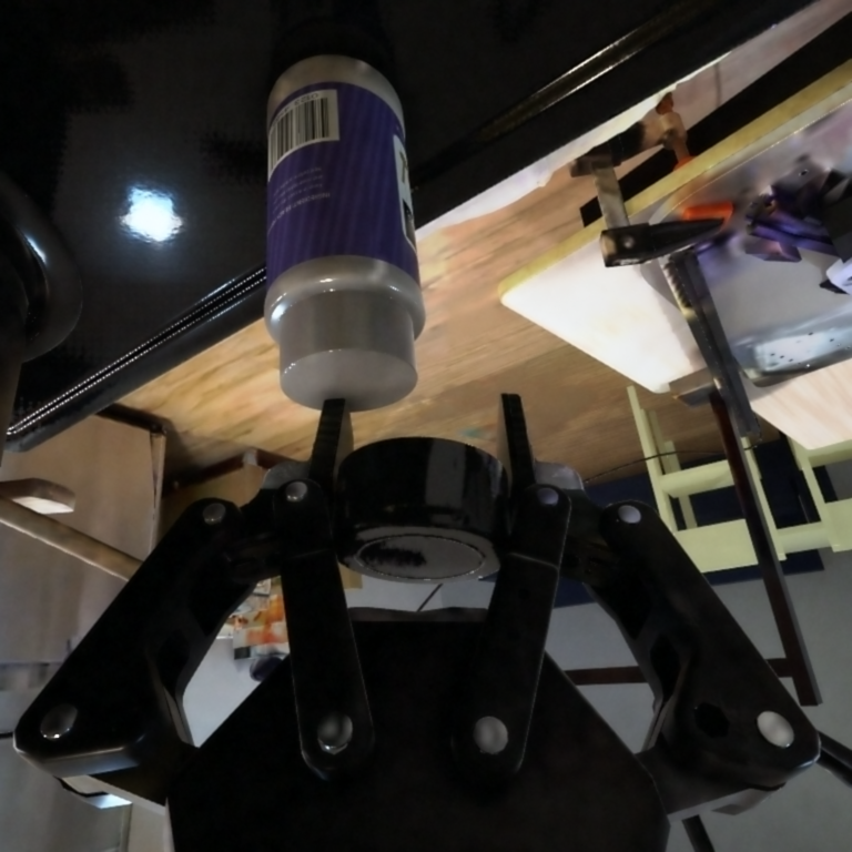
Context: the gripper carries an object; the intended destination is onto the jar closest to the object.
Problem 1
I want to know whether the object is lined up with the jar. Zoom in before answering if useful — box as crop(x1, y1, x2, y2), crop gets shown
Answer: crop(160, 190, 660, 690)
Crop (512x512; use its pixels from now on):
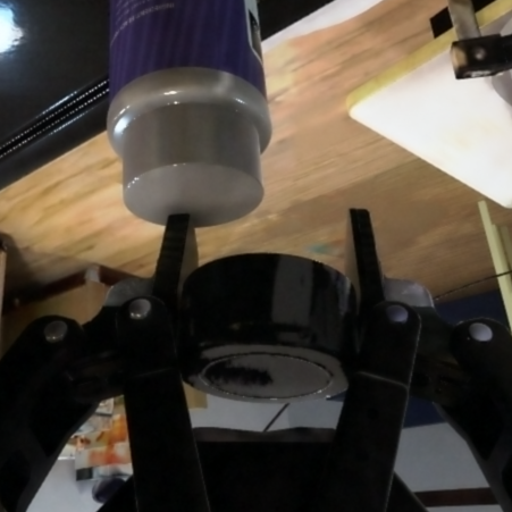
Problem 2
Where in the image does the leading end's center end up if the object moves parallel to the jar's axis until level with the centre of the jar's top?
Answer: [259, 195]
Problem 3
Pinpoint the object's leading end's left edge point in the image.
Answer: [183, 293]
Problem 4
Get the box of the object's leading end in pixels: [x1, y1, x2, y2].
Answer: [183, 251, 355, 332]
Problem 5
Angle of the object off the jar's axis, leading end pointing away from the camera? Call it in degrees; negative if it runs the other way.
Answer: 9.8
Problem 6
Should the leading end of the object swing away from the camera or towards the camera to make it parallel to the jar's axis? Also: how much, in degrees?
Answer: towards, 9.8°
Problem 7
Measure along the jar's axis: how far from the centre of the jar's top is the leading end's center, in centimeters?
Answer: 2.98 cm
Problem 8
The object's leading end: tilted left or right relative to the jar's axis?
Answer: right
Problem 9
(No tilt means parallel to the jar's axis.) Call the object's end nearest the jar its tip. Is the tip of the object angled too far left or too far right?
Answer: Too far right
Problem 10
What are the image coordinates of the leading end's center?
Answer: [269, 297]
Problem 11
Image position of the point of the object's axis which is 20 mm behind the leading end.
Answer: [266, 371]
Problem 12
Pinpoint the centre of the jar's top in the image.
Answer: [194, 199]
